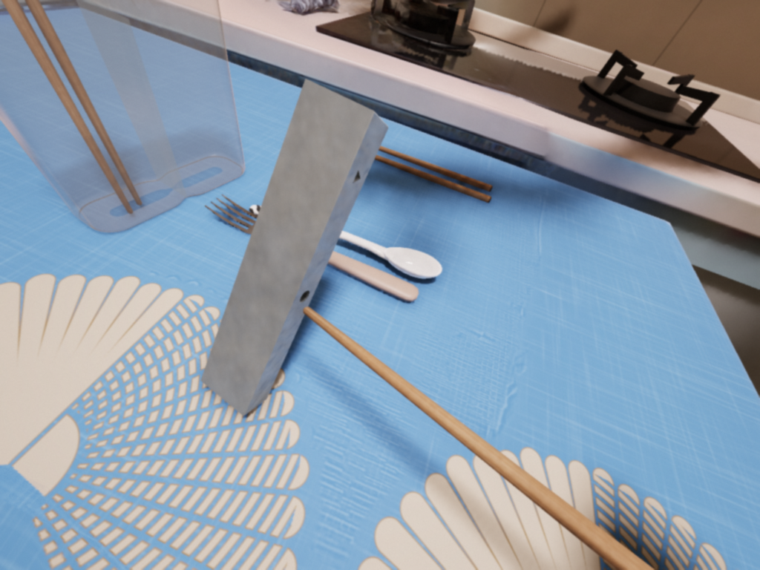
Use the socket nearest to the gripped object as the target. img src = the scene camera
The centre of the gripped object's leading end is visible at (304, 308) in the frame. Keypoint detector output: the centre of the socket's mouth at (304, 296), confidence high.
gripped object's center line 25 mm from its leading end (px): (344, 340)
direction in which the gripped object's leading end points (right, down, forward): [-0.78, -0.51, 0.36]
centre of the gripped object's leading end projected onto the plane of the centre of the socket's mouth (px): (297, 303)
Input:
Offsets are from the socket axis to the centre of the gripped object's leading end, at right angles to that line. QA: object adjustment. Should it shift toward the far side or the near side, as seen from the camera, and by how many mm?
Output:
Far side, 2.2 mm
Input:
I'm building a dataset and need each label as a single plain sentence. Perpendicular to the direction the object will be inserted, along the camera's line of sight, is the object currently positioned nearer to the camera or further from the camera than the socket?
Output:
It is positioned nearer to the camera.
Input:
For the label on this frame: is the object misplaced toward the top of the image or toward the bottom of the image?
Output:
Bottom
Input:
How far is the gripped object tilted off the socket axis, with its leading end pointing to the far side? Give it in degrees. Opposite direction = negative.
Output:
8
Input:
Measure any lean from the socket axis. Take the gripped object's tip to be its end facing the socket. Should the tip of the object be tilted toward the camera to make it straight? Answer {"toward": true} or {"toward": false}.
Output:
{"toward": true}
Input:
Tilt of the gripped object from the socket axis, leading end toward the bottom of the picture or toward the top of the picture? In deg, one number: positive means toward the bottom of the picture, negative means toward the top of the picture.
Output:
-3
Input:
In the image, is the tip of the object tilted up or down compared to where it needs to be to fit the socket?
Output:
up
